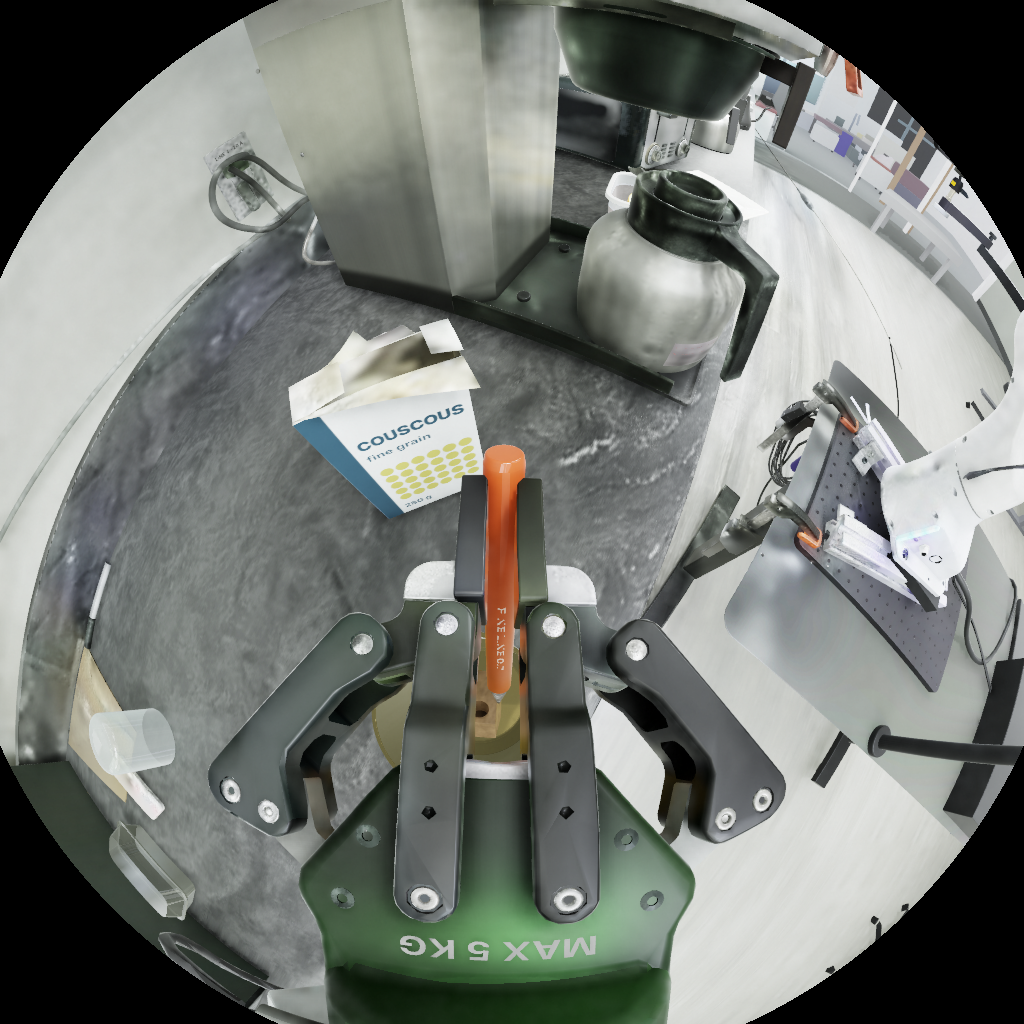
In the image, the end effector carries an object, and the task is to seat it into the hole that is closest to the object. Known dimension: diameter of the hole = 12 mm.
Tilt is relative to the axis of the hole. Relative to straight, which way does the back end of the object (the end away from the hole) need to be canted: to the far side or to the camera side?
Far side
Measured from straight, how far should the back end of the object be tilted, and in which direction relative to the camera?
4.9°, away from the camera
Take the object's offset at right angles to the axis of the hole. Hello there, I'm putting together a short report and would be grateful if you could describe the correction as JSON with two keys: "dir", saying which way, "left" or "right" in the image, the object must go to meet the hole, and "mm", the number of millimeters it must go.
{"dir": "left", "mm": 11.2}
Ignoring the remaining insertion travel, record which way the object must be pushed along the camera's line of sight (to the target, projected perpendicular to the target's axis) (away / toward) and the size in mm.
Away, 9.4 mm
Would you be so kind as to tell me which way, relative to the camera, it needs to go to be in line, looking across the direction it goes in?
Away from the camera
